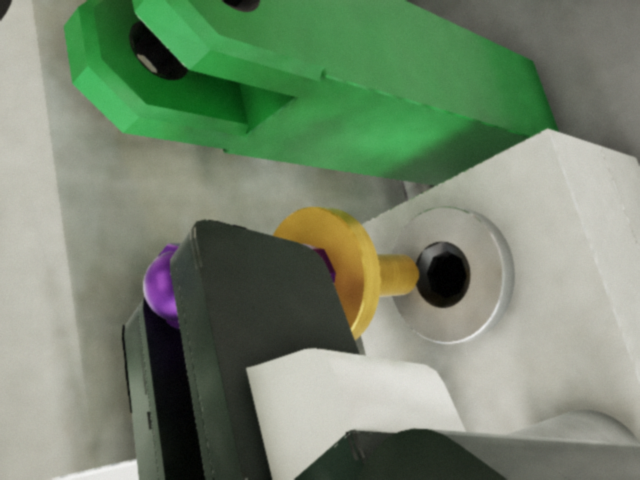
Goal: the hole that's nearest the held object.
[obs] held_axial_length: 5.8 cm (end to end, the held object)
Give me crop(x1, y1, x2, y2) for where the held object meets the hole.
crop(280, 180, 510, 410)
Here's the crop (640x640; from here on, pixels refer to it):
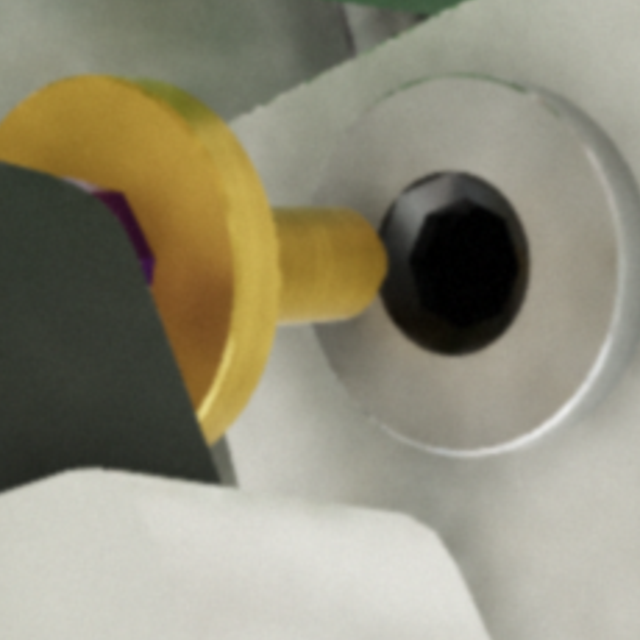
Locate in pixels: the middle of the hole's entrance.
(449, 263)
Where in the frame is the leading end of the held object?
(360, 261)
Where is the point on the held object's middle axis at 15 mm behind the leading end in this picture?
(223, 268)
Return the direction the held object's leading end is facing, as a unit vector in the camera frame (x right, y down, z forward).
[0.69, 0.01, 0.72]
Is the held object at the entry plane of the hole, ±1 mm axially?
Yes
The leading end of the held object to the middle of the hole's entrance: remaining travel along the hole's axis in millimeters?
0.5 mm
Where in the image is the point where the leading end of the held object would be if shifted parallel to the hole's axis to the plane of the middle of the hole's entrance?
(364, 261)
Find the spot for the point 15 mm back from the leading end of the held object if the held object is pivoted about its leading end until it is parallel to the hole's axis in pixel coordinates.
(220, 262)
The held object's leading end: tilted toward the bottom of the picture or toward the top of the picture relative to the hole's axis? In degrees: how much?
Up, 1.5°
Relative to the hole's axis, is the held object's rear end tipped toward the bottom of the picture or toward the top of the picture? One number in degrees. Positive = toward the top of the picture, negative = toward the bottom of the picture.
-1.5
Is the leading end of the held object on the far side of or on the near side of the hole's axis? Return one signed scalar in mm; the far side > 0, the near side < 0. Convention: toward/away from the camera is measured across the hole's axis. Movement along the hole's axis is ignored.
7.1
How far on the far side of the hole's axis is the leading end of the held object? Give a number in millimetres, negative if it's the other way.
7.1
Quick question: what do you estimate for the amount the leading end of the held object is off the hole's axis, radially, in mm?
7.1 mm
